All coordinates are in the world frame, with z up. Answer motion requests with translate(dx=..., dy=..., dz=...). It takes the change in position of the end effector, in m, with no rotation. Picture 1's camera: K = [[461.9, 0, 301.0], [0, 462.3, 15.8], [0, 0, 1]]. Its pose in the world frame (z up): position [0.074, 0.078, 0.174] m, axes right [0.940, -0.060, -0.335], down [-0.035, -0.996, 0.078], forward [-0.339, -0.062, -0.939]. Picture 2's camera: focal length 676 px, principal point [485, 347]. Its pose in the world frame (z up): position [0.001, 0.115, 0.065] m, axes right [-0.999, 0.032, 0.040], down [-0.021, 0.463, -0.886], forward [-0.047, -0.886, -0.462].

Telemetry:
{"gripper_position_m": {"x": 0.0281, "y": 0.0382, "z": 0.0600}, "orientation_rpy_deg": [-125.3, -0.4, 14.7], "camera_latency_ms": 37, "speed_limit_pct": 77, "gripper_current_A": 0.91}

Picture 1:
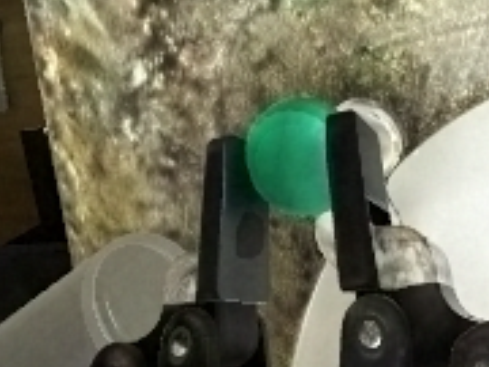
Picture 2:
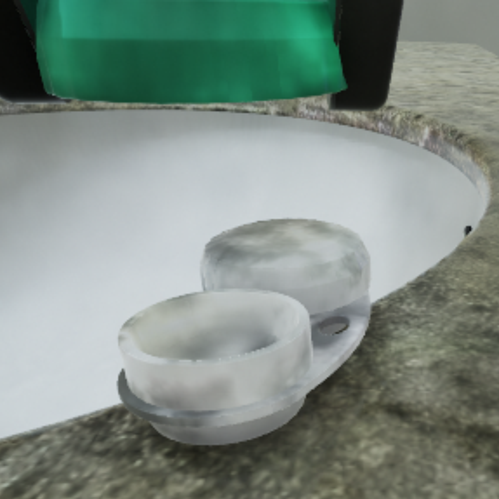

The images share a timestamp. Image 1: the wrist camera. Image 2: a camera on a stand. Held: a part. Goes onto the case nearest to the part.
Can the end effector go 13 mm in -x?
translate(dx=-0.0130, dy=0.0000, dz=0.0000)
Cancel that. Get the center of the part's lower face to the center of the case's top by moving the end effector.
translate(dx=0.0071, dy=-0.0103, dz=-0.0346)
